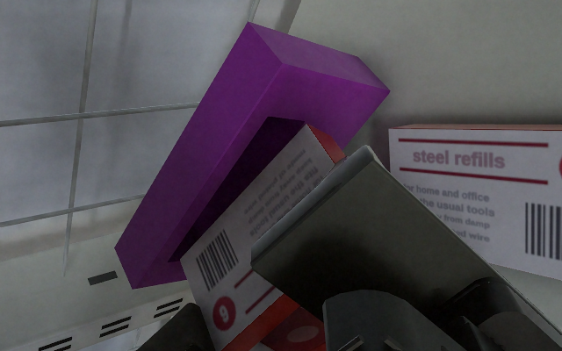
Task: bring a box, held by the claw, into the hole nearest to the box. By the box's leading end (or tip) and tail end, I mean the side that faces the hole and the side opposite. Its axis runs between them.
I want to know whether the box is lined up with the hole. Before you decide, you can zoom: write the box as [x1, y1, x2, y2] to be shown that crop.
[90, 10, 430, 350]
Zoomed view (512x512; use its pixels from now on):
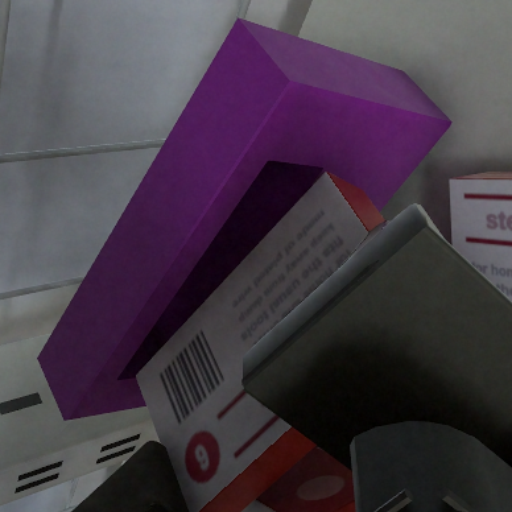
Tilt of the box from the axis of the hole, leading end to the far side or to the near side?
Far side
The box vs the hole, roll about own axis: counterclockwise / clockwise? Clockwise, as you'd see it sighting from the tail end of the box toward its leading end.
Clockwise
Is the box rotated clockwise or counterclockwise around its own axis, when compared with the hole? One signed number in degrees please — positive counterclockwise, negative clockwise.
-10.3
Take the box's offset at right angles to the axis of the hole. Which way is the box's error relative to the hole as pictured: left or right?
Right
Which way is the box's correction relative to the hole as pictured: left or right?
Left
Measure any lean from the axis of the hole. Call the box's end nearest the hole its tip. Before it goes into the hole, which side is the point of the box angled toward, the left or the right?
It's angled toward the right.
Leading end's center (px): [244, 286]
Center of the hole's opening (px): [213, 281]
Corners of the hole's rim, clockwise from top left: [268, 160], [324, 167], [171, 372], [115, 380]
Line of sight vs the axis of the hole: 60.5°
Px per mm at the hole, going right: 4.6
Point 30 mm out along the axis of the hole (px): [281, 391]
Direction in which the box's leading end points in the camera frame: [-0.41, -0.70, 0.58]
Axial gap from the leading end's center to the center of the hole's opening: 5 mm
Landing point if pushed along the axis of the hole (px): [233, 269]
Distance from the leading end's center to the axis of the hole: 5 mm
